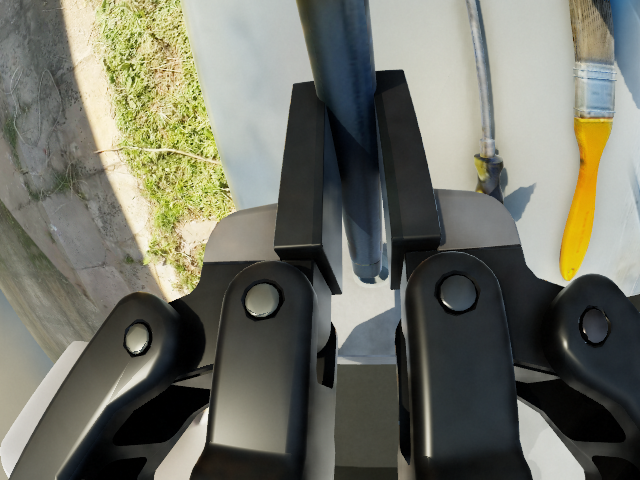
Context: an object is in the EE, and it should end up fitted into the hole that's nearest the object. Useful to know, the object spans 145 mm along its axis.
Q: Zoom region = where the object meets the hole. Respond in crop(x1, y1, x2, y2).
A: crop(300, 190, 420, 310)
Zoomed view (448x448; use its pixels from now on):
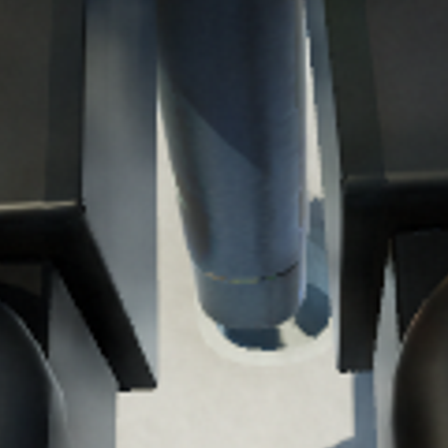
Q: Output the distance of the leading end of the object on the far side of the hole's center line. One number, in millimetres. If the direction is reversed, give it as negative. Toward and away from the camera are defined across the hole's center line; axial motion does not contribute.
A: 0
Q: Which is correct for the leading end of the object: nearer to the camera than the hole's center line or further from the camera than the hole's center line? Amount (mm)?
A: 0 mm
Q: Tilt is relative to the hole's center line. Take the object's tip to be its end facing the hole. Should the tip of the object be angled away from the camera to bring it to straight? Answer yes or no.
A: yes
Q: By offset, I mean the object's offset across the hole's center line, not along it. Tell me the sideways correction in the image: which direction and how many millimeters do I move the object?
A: Right, 2 mm
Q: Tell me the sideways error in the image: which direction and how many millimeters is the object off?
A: Left, 2 mm
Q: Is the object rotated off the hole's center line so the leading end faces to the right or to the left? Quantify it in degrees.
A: Left, 4.2°
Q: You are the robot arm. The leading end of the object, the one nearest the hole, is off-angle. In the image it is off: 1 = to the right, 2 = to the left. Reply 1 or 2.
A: 2
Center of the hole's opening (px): (272, 291)
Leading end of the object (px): (251, 284)
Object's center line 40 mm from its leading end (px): (226, 29)
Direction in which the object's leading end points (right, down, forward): [0.17, 0.51, 0.84]
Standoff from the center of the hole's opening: 3 mm
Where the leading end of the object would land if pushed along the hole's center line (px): (254, 296)
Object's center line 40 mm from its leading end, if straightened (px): (192, 66)
